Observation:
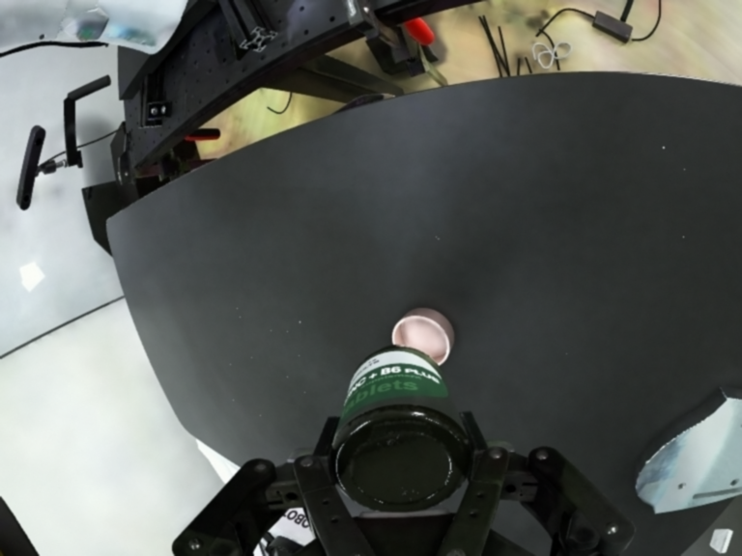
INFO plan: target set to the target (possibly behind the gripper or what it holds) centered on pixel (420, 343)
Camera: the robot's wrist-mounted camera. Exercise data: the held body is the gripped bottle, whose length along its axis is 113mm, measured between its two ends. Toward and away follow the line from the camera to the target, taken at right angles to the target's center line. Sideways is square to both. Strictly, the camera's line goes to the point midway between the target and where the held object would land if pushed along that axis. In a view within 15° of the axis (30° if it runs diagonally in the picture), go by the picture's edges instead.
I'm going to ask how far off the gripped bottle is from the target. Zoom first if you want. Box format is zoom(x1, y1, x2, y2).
zoom(230, 220, 540, 530)
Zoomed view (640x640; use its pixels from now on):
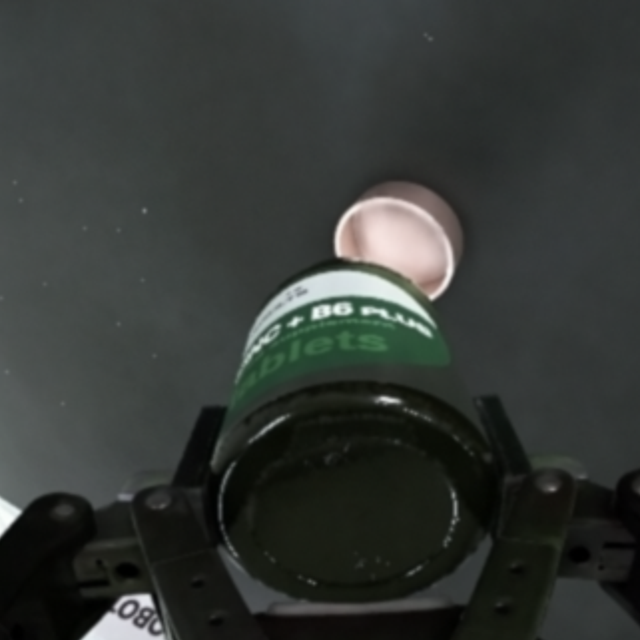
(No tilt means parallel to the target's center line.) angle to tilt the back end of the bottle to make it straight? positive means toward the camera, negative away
-25°
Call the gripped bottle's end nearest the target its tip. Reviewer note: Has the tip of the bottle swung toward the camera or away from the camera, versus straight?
The tip has swung 25° away from the camera.
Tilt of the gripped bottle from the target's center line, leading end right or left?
Left
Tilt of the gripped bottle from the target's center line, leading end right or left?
Left
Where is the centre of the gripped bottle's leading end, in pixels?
[346, 318]
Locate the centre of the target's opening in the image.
[392, 255]
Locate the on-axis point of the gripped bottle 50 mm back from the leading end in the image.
[348, 382]
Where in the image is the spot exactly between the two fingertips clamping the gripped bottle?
[349, 424]
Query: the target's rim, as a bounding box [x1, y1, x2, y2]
[339, 203, 447, 303]
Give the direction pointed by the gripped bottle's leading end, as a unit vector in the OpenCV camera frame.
[0.06, -0.10, 0.99]
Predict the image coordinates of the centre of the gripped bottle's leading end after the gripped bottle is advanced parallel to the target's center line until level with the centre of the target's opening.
[391, 254]
